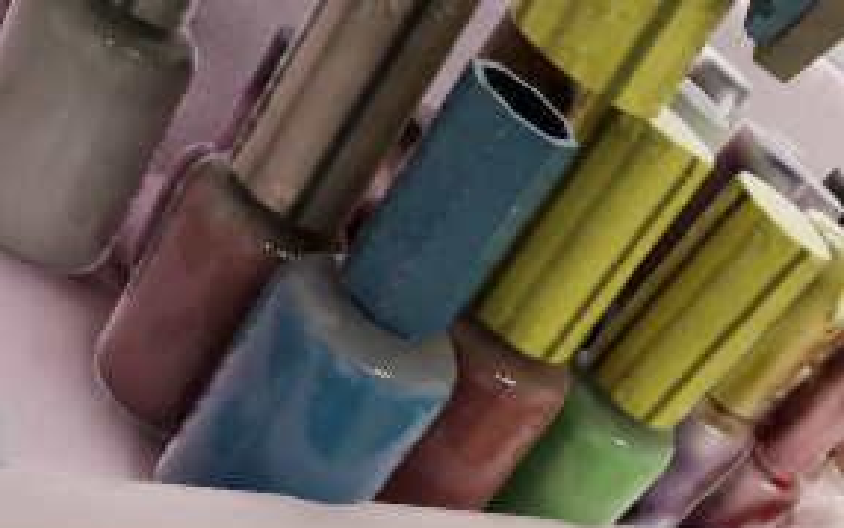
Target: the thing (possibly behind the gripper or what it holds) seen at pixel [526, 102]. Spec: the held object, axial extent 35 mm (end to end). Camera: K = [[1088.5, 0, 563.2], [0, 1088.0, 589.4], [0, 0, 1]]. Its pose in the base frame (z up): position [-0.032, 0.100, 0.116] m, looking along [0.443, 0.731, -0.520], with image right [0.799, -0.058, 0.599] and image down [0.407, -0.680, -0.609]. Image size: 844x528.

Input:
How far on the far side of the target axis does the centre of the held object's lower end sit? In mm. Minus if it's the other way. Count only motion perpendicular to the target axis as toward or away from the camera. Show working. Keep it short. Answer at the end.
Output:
Bottom at (584, 63), target at (526, 102)
Gap along the axis ≈ 8.2 mm
Pushed straight on, it lands at (543, 121)
Its miss has a component of 3.4 px to the near side
Scale that way ≈ 2.13 px/mm
Offset = 3.4 / 2.13 = 1.6 mm
=> -1.6
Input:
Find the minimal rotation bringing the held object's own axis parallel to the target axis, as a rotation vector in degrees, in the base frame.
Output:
[1, 3, 0]
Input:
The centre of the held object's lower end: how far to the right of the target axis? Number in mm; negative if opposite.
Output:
+2.9
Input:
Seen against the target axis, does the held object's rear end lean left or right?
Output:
Left
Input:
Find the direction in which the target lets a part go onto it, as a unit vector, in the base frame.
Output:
[0.00, 0.00, -1.00]
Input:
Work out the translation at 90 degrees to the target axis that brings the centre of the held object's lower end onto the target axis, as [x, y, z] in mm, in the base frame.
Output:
[-2.5, 2.2, 0.0]
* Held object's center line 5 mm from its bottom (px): (609, 24)
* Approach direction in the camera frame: [-0.60, 0.61, 0.52]
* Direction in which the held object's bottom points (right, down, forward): [-0.55, 0.64, 0.53]
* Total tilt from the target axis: 3°
